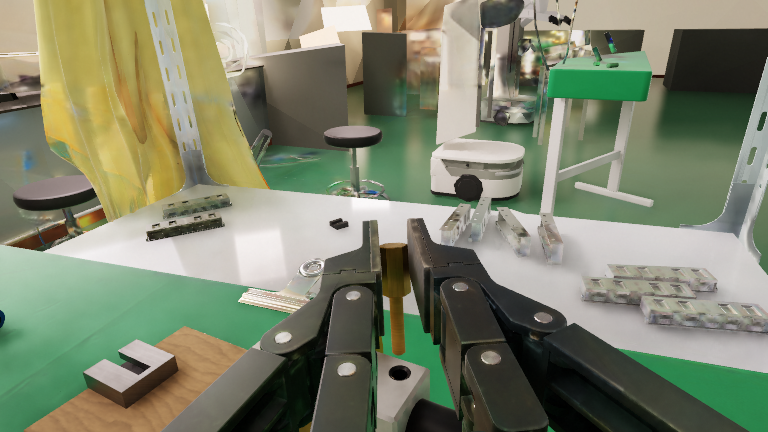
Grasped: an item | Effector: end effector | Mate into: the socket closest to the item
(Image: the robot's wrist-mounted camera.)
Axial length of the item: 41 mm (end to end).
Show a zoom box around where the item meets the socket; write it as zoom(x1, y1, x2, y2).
zoom(350, 270, 490, 410)
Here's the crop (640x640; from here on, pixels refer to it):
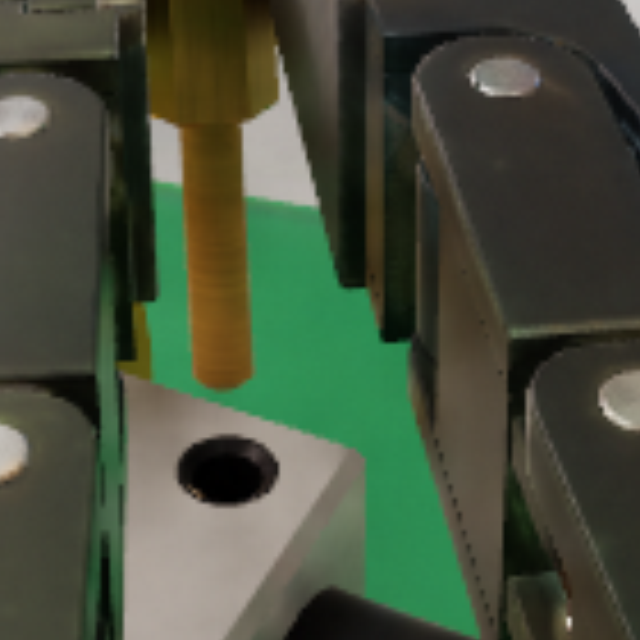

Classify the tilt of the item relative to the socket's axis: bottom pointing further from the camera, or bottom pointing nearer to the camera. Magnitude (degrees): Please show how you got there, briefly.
If it were straight, the item would be seen about 51° from end-on
It's seen about 66° from end-on
Its top leans 66 - 51 = 15° further from the camera, so its bottom points nearer to the camera
Final answer: Nearer, 15°

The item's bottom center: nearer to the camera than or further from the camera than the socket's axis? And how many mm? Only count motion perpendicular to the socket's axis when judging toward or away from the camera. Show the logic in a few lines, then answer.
Bottom at (223, 382), socket at (227, 470)
Gap along the axis ≈ 1.0 mm
Pushed straight in, it lands at (224, 392)
Its miss has a component of 77.7 px further from the camera
Scale that way ≈ 8.45 px/mm
Offset = 77.7 / 8.45 = 9.2 mm
Final answer: Further, 9.2 mm

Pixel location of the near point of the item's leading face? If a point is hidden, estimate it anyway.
(223, 395)

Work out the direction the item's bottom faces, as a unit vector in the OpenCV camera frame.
[0.05, 0.99, 0.12]

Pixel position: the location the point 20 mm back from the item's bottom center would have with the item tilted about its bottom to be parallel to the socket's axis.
(218, 172)
